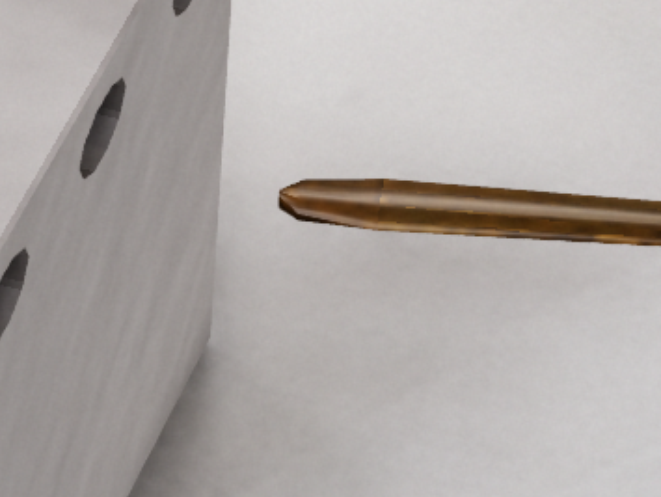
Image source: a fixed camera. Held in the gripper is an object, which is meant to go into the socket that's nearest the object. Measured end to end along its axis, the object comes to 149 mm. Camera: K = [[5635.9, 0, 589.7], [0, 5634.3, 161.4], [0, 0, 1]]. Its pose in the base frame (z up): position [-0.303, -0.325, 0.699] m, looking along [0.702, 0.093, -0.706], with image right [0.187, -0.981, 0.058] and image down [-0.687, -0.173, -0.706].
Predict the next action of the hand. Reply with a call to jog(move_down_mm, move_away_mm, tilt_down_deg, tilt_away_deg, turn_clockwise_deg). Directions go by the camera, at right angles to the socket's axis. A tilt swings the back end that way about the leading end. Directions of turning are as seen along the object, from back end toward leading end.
jog(-2.4, -7.8, 10, -6, 0)
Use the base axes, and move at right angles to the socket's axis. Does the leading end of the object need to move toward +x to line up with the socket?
no
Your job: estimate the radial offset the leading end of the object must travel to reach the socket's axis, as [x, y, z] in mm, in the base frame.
[-3.6, 0.3, 7.3]
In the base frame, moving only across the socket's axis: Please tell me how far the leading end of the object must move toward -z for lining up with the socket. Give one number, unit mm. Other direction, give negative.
-7.3
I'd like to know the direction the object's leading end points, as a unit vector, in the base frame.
[-0.11, 0.99, -0.04]
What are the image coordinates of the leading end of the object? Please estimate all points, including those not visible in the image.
(279, 198)
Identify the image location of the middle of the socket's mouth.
(102, 129)
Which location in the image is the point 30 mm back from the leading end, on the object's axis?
(593, 218)
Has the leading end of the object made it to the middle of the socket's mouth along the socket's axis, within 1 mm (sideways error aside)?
no
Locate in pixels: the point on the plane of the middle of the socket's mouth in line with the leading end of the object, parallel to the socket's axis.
(115, 158)
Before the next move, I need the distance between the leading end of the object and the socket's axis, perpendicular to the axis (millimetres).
8.1 mm
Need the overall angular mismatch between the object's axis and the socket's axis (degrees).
12°
